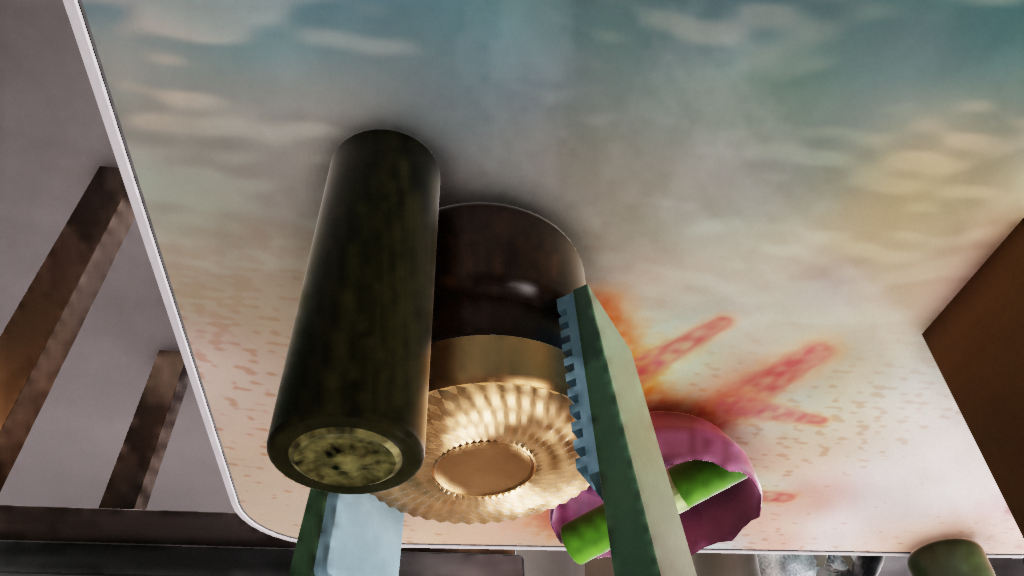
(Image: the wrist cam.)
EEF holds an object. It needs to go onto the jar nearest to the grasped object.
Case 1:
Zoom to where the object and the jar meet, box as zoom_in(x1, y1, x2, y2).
zoom_in(290, 166, 700, 576)
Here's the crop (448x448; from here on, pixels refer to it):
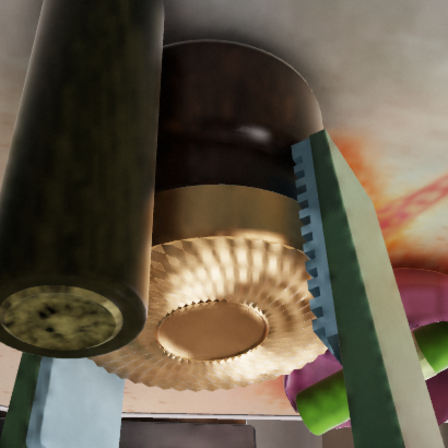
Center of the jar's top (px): [208, 254]
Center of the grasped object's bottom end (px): [208, 272]
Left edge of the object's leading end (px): [72, 279]
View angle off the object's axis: 55°
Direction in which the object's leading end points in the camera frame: [-0.08, -0.70, 0.71]
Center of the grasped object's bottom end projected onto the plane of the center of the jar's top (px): [208, 253]
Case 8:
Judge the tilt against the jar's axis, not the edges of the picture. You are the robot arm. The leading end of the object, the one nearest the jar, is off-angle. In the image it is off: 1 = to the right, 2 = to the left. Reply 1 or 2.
2
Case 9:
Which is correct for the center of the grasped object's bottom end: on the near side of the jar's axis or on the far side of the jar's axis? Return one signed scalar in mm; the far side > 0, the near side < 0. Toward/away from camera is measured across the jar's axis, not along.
0
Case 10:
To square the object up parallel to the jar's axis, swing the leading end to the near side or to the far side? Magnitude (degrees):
Near side, 1°
